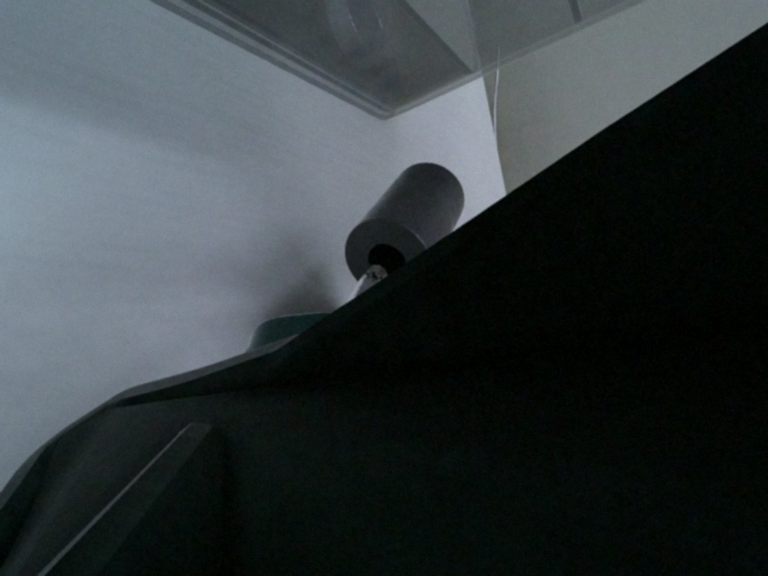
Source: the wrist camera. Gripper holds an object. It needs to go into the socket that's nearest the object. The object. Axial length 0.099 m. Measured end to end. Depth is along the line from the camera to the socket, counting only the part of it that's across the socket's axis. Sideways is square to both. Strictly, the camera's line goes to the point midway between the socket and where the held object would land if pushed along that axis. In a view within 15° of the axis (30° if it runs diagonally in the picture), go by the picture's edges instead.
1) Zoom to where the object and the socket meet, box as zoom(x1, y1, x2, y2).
zoom(340, 200, 440, 300)
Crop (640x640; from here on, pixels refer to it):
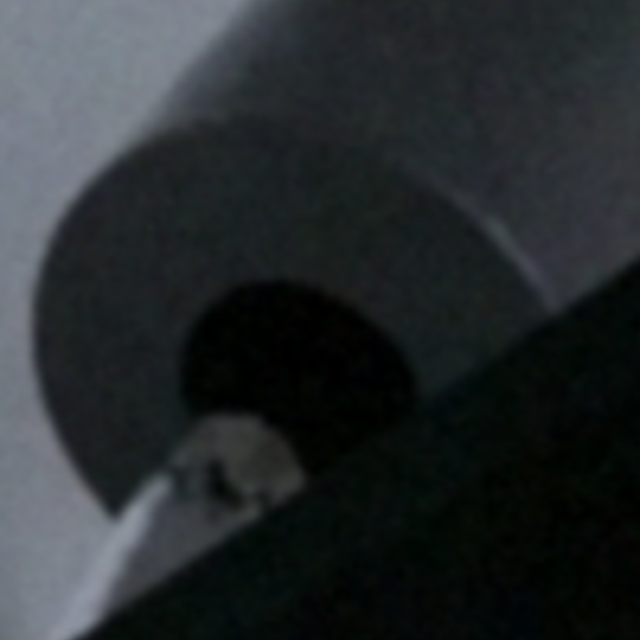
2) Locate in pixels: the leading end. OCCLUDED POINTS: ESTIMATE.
(255, 440)
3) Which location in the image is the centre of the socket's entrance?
(298, 395)
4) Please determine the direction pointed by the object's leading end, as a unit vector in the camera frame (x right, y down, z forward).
[0.24, -0.50, 0.83]
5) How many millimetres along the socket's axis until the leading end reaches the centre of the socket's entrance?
4 mm
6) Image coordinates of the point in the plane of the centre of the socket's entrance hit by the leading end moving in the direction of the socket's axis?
(290, 387)
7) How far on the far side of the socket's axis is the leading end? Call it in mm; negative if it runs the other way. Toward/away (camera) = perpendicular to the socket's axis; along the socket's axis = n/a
0
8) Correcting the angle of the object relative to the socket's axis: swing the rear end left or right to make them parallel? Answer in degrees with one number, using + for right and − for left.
-3
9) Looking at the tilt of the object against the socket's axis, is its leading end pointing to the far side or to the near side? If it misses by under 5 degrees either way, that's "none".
far side
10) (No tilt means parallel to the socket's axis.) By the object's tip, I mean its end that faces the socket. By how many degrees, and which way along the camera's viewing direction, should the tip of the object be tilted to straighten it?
7° toward the camera
